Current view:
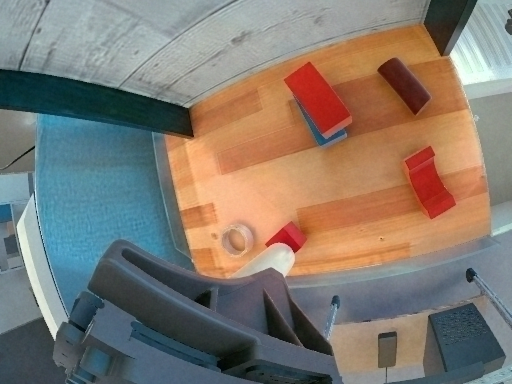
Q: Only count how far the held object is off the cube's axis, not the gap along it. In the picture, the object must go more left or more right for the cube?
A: More left

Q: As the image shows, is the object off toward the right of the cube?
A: Yes

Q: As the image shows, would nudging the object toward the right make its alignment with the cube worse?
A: Yes

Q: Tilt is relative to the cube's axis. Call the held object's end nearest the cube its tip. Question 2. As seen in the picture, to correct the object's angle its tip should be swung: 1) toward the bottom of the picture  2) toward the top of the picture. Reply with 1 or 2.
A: 2

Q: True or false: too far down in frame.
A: True

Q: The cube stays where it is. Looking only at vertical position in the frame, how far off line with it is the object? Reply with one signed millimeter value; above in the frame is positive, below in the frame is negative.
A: -4 mm
